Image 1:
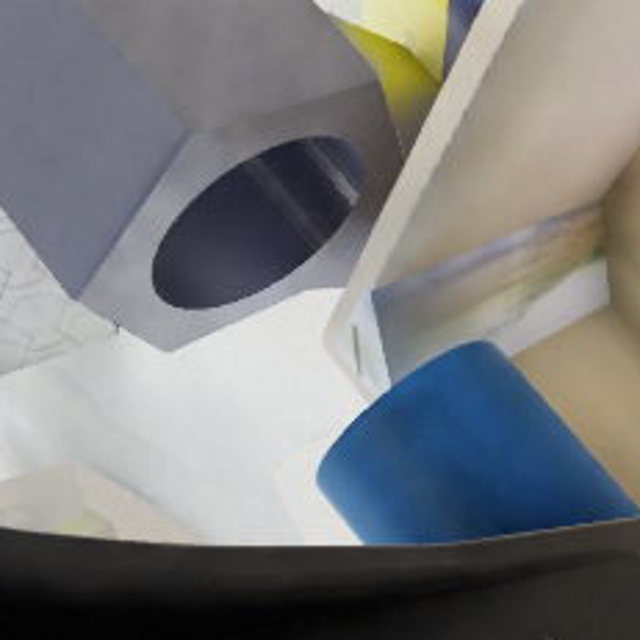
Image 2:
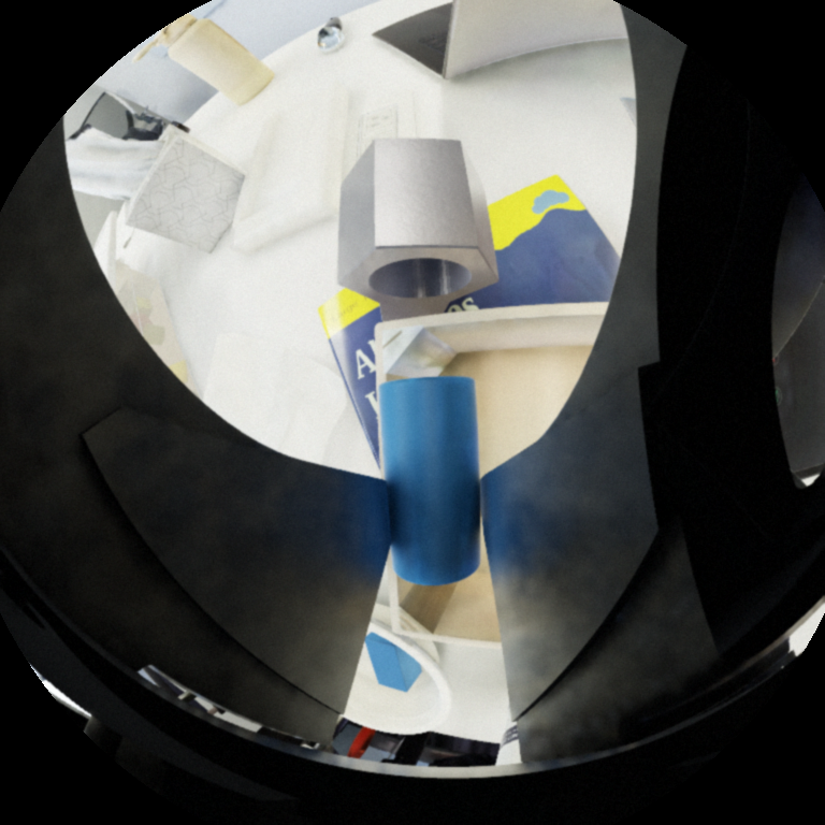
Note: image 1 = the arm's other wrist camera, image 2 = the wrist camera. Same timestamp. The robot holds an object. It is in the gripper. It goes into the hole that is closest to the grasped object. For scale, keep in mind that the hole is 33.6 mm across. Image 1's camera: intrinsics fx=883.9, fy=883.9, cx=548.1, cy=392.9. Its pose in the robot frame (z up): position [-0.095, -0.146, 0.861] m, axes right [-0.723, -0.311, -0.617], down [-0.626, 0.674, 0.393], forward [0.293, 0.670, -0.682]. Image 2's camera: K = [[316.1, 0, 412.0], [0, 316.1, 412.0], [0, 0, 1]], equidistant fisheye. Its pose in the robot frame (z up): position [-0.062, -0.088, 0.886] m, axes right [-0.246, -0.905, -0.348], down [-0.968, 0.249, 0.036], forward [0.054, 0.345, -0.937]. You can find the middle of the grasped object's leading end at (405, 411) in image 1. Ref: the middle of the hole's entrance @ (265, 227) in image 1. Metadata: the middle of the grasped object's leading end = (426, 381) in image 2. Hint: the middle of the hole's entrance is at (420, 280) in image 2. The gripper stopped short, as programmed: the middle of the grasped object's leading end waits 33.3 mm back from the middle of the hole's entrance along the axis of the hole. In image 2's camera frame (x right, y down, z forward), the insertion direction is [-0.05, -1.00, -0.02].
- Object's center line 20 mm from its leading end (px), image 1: (503, 528)
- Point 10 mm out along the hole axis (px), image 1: (308, 280)
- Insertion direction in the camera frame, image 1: [-0.64, -0.75, 0.15]
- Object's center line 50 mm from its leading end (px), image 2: (435, 537)
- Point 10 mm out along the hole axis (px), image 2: (422, 309)
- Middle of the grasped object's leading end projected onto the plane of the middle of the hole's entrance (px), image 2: (420, 278)
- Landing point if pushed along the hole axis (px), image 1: (255, 227)
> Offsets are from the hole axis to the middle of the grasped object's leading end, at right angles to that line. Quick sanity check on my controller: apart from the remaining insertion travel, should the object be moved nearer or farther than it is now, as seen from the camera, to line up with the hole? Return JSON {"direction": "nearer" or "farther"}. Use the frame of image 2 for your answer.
{"direction": "farther"}
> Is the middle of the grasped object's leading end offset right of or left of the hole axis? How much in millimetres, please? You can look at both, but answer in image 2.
0 mm
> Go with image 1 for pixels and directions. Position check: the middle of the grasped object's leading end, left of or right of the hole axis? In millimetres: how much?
Left, 1 mm
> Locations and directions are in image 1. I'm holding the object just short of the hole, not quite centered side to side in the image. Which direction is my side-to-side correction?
Rightward.
